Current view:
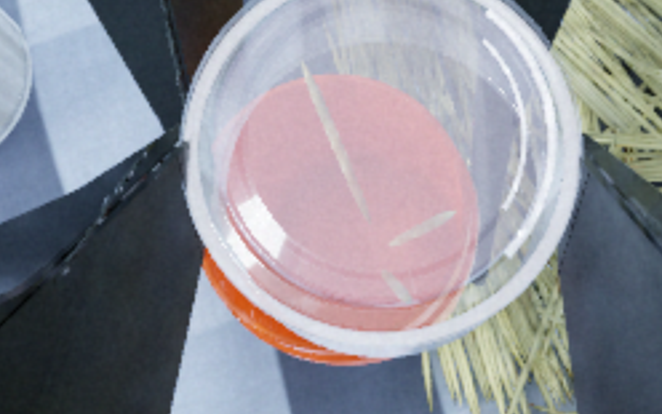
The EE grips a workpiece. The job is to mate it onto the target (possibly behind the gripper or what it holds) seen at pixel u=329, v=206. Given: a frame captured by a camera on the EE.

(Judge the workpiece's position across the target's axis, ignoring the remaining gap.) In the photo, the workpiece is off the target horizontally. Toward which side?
The right side
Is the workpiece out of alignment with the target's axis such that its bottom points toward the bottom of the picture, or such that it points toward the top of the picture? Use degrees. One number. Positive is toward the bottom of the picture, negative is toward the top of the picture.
0
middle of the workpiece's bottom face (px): x=381, y=189
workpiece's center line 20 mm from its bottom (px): x=381, y=158
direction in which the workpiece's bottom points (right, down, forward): [0.01, 0.30, 0.95]
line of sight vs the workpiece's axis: 12 degrees
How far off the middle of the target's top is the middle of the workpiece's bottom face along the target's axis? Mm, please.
Can't tell exactly when looking along the axis: about 8 to 26 mm. A look from the side would settle it.
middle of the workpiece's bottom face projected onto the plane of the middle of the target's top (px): x=388, y=205
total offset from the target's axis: 9 mm
